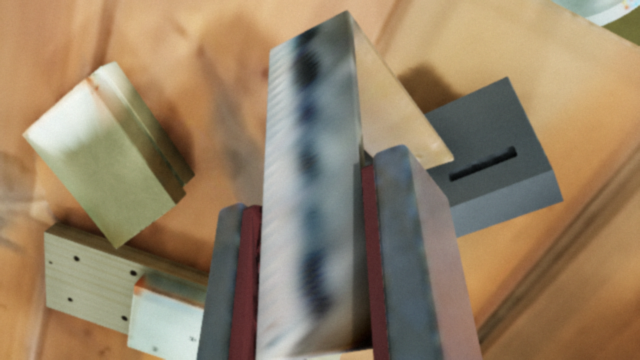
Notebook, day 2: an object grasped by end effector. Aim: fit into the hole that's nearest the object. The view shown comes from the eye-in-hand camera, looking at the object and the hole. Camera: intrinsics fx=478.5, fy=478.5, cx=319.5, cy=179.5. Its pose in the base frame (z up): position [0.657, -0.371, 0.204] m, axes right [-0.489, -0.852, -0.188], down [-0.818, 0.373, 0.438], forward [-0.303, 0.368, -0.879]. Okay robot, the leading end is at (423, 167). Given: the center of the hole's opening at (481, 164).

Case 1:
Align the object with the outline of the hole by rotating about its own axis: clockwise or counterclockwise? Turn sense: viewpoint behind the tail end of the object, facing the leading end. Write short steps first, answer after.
Across its leading end, its midline runs from (394, 177) to (454, 157)
Matched to the hole, that would run from (394, 180) to (453, 155)
So it's rolled about 6° clockwise
Answer: counterclockwise
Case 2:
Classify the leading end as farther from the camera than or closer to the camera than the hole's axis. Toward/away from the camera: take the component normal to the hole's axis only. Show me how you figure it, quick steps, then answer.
Leading end at (423, 167), hole at (481, 164)
Gap along the axis ≈ 5.9 mm
Pushed straight in, it lands at (429, 176)
Its miss has a component of 16.4 px farther from the camera
Scale that way ≈ 2.82 px/mm
Offset = 16.4 / 2.82 = 5.8 mm
Answer: farther
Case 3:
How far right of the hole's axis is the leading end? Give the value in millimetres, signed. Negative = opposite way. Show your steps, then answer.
Leading end at (423, 167), hole at (481, 164)
Gap along the axis ≈ 5.9 mm
Pushed straight in, it lands at (429, 176)
Its miss has a component of 49.6 px left
Scale that way ≈ 3.42 px/mm
Offset = 49.6 / 3.42 = 14.5 mm
Answer: -14.5
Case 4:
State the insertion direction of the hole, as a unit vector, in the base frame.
[-0.83, 0.00, -0.55]
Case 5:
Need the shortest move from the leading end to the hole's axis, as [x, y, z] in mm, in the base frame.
[-1.4, -15.4, 2.2]
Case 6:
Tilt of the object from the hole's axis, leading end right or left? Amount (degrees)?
1 degree right
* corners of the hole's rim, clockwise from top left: (446, 172), (513, 145), (518, 155), (450, 182)
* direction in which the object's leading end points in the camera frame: [0.53, 0.44, 0.73]
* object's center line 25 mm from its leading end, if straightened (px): (389, 123)
